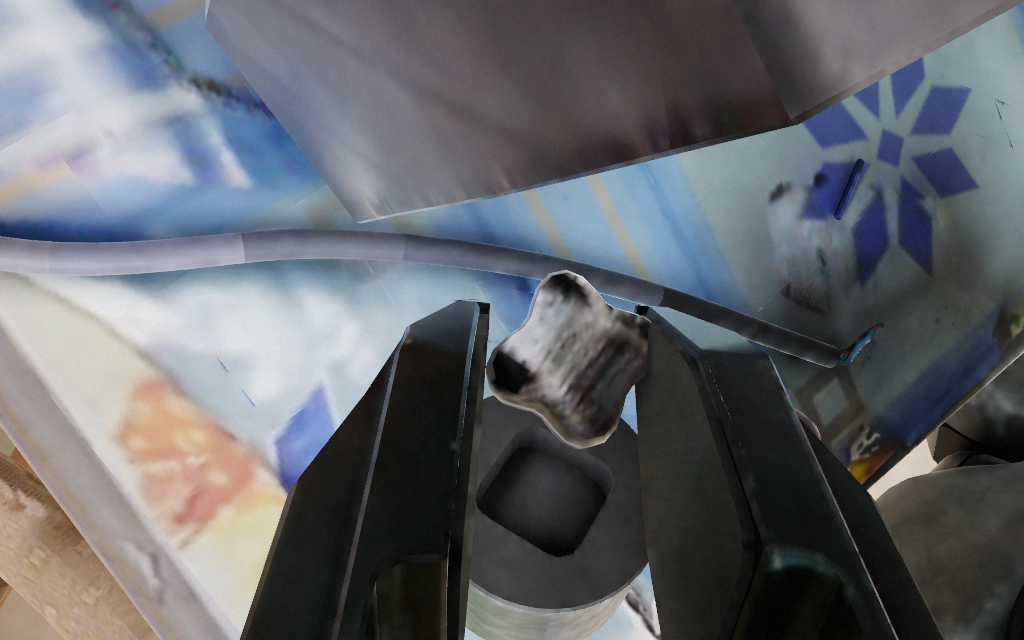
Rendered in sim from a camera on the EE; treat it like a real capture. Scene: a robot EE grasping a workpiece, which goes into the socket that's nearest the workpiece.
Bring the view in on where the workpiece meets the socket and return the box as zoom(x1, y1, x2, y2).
zoom(280, 140, 760, 620)
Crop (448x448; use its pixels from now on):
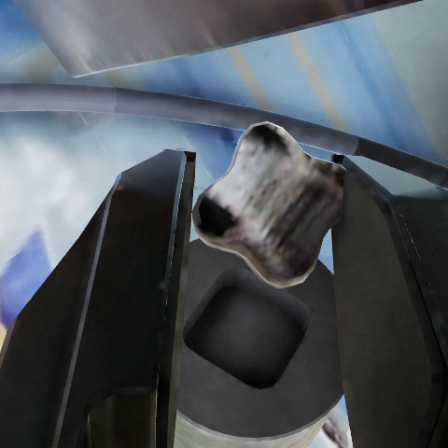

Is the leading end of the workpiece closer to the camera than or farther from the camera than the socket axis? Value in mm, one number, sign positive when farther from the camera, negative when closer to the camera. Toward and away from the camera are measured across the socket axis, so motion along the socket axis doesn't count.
+5

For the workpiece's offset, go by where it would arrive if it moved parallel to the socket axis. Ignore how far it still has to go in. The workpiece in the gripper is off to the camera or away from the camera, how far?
Away from the camera, 5 mm.

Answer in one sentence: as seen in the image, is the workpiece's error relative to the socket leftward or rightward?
Its error is leftward.

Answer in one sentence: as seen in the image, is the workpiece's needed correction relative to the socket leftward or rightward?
Its needed correction is rightward.

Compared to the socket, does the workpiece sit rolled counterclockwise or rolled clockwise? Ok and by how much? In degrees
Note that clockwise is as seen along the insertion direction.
1° clockwise

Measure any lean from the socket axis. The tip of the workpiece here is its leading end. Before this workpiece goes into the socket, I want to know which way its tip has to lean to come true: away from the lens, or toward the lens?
Toward the lens

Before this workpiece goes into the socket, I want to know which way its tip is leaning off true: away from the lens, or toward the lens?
Away from the lens

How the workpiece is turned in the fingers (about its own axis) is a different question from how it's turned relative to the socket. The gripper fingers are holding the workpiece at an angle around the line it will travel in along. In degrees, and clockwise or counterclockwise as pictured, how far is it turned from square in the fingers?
31 degrees, clockwise
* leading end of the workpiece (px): [268, 212]
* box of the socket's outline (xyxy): [173, 258, 319, 398]
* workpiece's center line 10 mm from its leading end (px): [276, 202]
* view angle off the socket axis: 25°
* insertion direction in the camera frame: [-0.09, 0.59, 0.80]
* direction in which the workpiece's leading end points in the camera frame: [-0.03, 0.20, 0.98]
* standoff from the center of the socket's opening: 29 mm
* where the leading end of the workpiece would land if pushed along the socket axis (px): [245, 299]
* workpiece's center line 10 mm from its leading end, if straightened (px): [278, 173]
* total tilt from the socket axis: 25°
